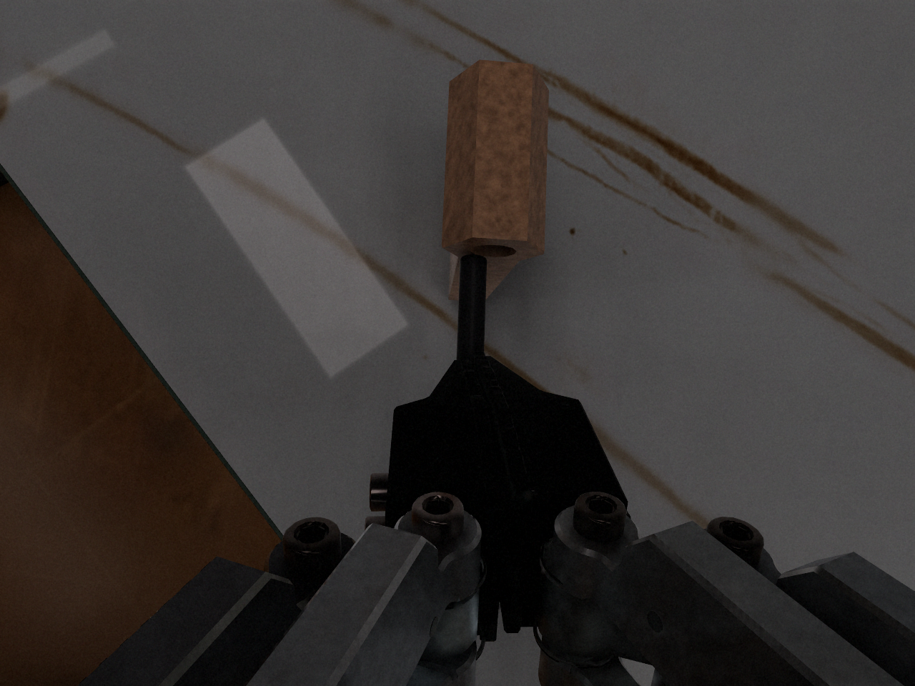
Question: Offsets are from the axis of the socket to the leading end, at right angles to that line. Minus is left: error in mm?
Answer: -4 mm

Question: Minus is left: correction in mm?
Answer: 4 mm

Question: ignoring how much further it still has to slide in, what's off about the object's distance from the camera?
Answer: it's too far

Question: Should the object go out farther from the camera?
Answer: No
